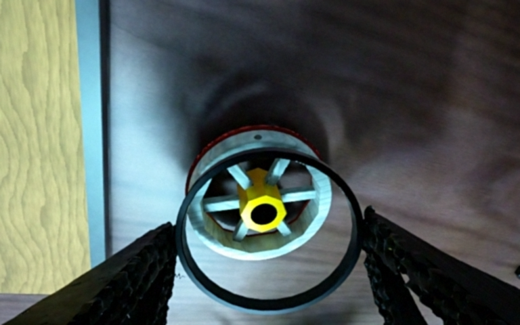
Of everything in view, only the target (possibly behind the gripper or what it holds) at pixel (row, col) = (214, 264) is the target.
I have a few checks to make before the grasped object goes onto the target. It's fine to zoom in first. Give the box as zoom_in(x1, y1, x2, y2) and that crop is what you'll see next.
zoom_in(100, 5, 420, 325)
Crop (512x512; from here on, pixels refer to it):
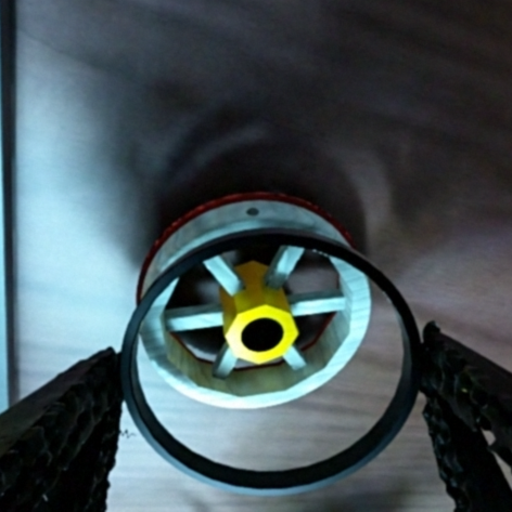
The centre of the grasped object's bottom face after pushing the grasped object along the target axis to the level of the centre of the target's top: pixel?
(264, 341)
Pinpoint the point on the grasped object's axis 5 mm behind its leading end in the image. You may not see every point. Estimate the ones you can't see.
(271, 377)
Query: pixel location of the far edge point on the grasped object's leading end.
(295, 474)
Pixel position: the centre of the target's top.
(262, 335)
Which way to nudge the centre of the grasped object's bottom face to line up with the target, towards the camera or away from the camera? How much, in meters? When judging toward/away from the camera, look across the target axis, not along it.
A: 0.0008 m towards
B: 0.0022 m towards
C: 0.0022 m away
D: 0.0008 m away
B
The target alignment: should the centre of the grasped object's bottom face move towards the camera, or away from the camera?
Towards
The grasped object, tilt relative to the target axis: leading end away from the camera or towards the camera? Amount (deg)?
11 degrees away
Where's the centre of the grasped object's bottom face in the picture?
(270, 365)
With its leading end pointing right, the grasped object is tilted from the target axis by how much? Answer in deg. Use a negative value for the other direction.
5
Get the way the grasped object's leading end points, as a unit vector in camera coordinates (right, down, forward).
[-0.02, -0.30, 0.95]
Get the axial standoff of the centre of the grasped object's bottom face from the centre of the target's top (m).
0.0092
